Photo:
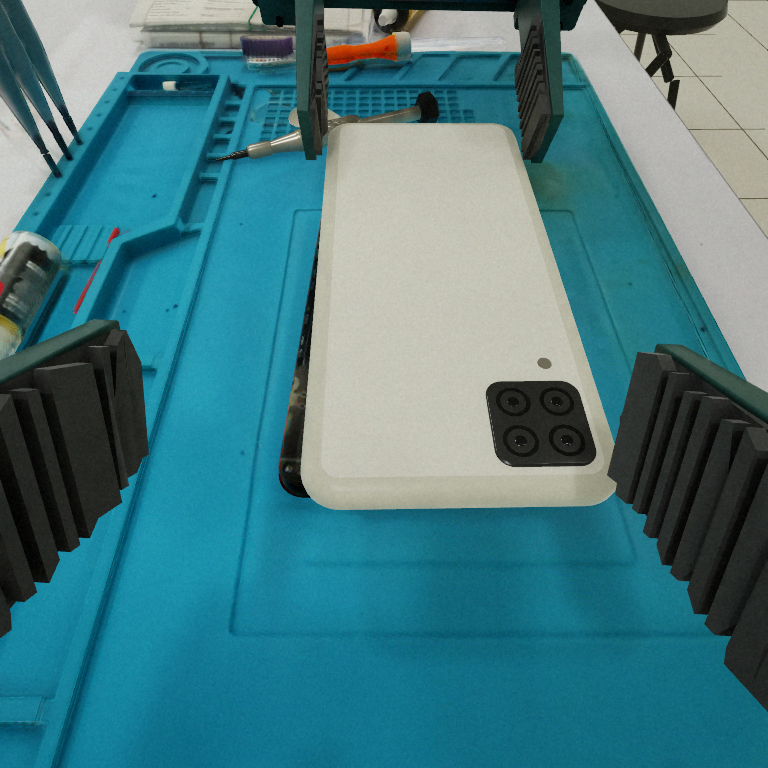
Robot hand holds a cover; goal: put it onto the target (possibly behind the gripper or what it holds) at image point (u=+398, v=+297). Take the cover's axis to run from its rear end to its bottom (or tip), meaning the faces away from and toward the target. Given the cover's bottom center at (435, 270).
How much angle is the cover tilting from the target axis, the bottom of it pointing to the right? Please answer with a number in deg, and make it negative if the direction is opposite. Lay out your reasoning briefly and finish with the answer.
Bottom at (435, 270)
10 mm back along its center line: (438, 246)
If it were straight, that would be at (438, 246)
The difference has a component of 0.0 px to the right
At about 3.13 px/mm, that's 0.0 / 3.13 = 0.0 mm
Its rear end leans asin(0.0 / 10) = 0° that way
=> 0
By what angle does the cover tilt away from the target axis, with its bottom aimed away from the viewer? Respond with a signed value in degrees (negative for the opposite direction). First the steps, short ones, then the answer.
If it were straight, the cover would be seen about 48° from end-on
It's seen about 48° from end-on
Its rear end leans 48 - 48 = 0°
=> 0
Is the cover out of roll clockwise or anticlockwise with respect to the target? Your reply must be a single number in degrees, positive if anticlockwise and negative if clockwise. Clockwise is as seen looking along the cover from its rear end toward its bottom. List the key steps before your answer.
Across its bottom, its midline runs from (319, 270) to (550, 269)
Matched to the target, that would run from (319, 266) to (551, 273)
So it's rolled about 3° anticlockwise
=> 3
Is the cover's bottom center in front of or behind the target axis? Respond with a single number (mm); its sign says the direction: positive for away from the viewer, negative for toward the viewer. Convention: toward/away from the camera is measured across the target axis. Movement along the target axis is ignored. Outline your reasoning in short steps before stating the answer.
Bottom at (435, 270), target at (398, 297)
Gap along the axis ≈ 29.4 mm
Pushed straight on, it lands at (427, 328)
Its miss has a component of 27.8 px toward the viewer
Scale that way ≈ 1.87 px/mm
Offset = 27.8 / 1.87 = 14.9 mm
=> -14.9
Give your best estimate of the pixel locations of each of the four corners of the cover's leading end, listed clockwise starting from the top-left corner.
(329, 137), (509, 137), (623, 507), (299, 512)
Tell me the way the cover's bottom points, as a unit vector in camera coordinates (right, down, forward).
[-0.01, 0.57, 0.82]
